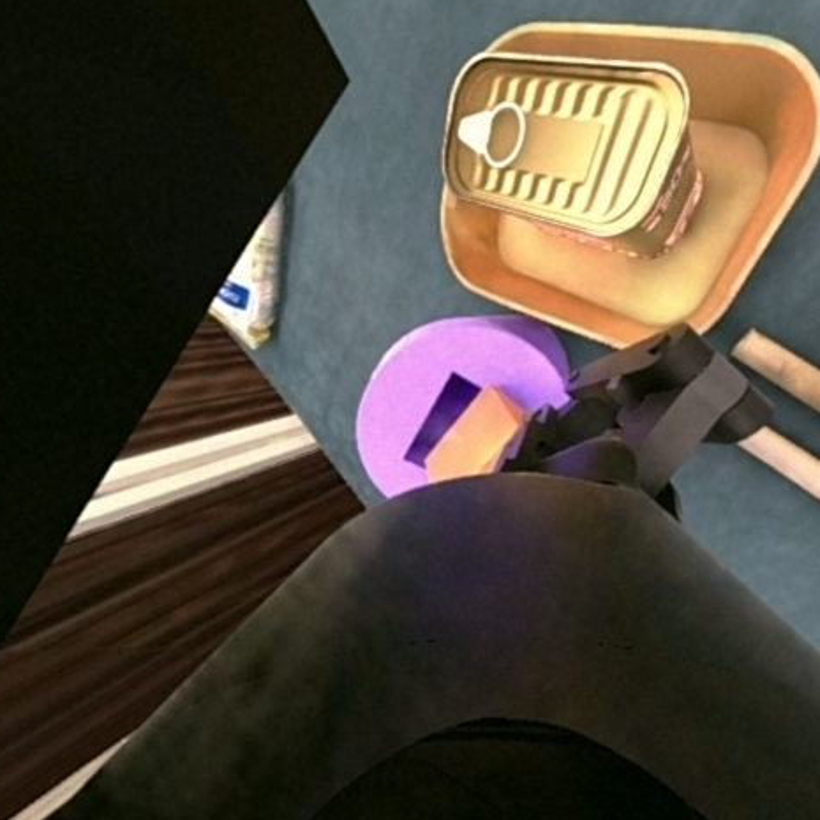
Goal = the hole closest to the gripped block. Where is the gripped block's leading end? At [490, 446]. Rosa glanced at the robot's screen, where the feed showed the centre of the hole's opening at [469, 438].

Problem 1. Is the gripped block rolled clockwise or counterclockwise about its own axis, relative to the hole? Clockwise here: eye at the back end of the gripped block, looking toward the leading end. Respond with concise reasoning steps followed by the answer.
Across its leading end, its midline runs from [459, 481] to [523, 409]
Matched to the hole, that would run from [466, 484] to [517, 405]
So it's rolled about 10° clockwise
Answer: clockwise
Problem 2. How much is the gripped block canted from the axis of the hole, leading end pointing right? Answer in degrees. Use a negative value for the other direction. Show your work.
Leading end at [490, 446]
10 mm back along its center line: [495, 454]
If it were straight, that would be at [493, 454]
The difference has a component of 1.8 px right
At about 1.92 px/mm, that's 1.8 / 1.92 = 0.9 mm
Its back end leans asin(0.9 / 10) = 5° that way, so its leading end points left
Answer: -5
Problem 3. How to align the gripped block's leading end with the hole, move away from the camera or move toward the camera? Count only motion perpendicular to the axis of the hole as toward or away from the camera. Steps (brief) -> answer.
Leading end at [490, 446], hole at [469, 438]
Gap along the axis ≈ 7.1 mm
Pushed straight in, it lands at [488, 440]
Its miss has a component of 7.9 px away from the camera
Scale that way ≈ 1.59 px/mm
Offset = 7.9 / 1.59 = 5.0 mm
Answer: toward
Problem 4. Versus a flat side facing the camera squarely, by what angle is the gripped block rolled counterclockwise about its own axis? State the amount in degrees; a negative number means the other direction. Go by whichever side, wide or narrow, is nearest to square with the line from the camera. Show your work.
Across its leading end, its midline runs from [459, 481] to [523, 409]
Square to the camera, that would run from [448, 470] to [533, 421]
So it's rolled about 22° counterclockwise
Answer: 22
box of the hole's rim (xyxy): [401, 370, 536, 494]
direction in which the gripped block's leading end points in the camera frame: [-0.25, -0.43, 0.87]
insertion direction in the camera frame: [-0.15, -0.42, 0.90]
